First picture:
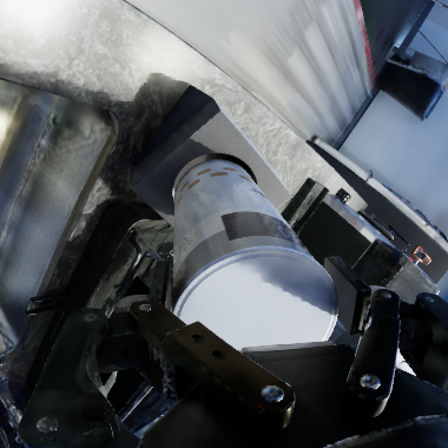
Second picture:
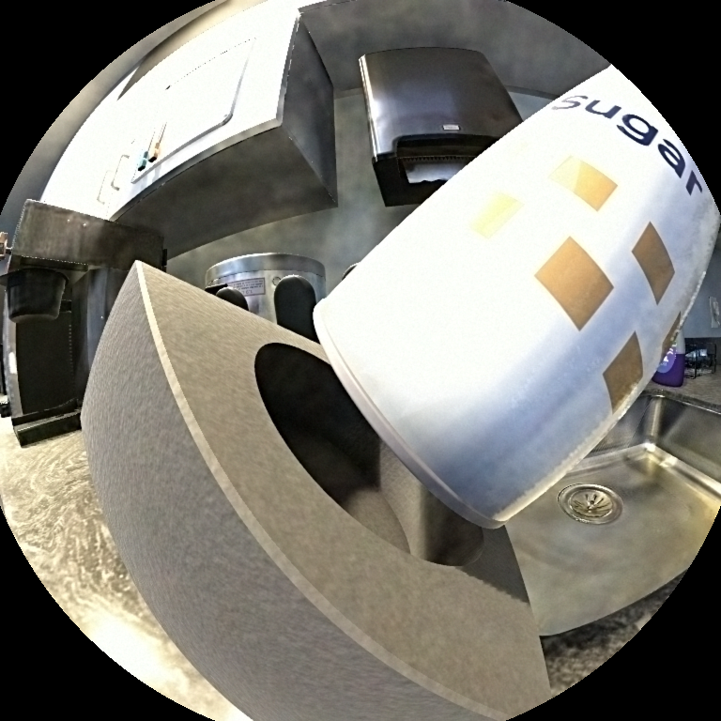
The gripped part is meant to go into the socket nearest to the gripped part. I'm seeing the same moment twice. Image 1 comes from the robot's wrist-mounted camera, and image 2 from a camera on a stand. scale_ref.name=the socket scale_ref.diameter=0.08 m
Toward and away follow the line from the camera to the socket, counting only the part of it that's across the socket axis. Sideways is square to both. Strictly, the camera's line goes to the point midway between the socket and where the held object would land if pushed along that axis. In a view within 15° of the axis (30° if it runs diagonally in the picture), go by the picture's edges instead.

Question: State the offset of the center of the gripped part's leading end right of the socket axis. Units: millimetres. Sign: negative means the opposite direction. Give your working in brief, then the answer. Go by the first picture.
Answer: Leading end at [216, 200], socket at [215, 193]
Gap along the axis ≈ 13.9 mm
Pushed straight in, it lands at [214, 193]
Its miss has a component of 1.3 px left
Scale that way ≈ 1.07 px/mm
Offset = 1.3 / 1.07 = 1.2 mm
Answer: -1.2
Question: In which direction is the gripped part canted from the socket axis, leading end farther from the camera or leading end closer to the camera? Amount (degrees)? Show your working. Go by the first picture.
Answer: Leading end at [216, 200]
50 mm back along its center line: [222, 220]
If it were straight, that would be at [223, 230]
The difference has a component of 8.9 px closer to the camera
At about 1.11 px/mm, that's 8.9 / 1.11 = 8.0 mm
Its rear end leans asin(8.0 / 50) = 9° that way, so its leading end points farther from the camera
Answer: 9° farther
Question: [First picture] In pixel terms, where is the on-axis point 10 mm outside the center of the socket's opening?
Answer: [217, 198]
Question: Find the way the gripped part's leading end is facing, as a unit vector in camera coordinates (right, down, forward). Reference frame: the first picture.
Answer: [-0.04, -0.41, 0.91]
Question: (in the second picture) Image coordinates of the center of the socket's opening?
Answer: [383, 439]
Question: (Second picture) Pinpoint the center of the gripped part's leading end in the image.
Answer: [421, 404]
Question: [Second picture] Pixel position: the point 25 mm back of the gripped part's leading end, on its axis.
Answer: [491, 341]
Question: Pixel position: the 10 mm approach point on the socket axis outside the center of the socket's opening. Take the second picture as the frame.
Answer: [408, 413]
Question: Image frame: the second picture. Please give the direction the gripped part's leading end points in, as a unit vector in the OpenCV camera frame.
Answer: [-0.70, 0.67, 0.25]
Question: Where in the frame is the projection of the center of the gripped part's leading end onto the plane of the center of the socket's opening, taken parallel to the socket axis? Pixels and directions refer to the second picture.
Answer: [386, 441]
